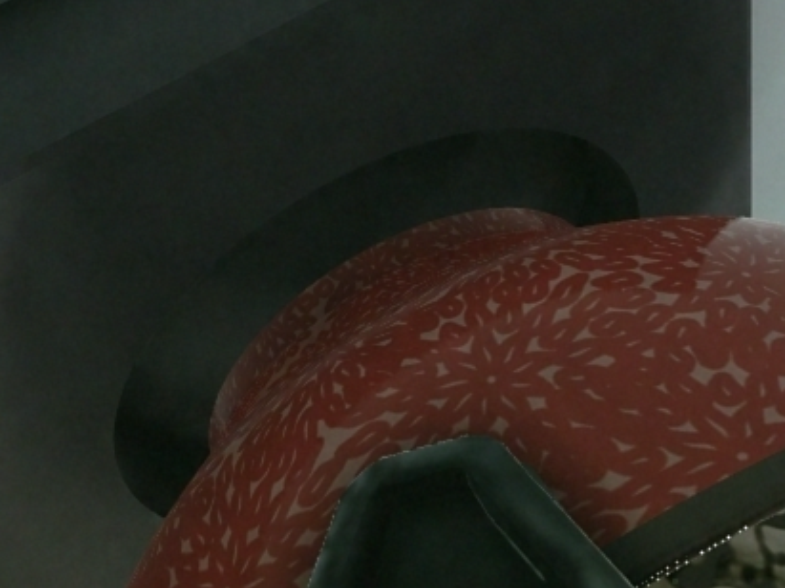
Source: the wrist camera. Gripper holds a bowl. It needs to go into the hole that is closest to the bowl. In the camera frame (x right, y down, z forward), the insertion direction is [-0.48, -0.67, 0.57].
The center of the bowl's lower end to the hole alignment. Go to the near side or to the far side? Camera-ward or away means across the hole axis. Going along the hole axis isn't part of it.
far side
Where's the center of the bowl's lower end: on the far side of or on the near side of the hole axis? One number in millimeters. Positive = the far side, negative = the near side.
-4.3
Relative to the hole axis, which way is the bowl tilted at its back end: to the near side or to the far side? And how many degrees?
1° to the near side
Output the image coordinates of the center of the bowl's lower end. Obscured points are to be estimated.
[409, 362]
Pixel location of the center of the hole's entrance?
[394, 347]
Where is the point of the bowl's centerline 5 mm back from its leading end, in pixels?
[428, 393]
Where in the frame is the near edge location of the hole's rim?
[302, 197]
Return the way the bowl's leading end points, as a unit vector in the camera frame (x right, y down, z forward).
[-0.47, -0.66, 0.58]
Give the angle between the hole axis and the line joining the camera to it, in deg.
59
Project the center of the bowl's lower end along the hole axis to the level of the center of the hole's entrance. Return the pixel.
[389, 330]
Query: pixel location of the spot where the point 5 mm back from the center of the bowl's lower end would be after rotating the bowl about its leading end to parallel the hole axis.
[428, 393]
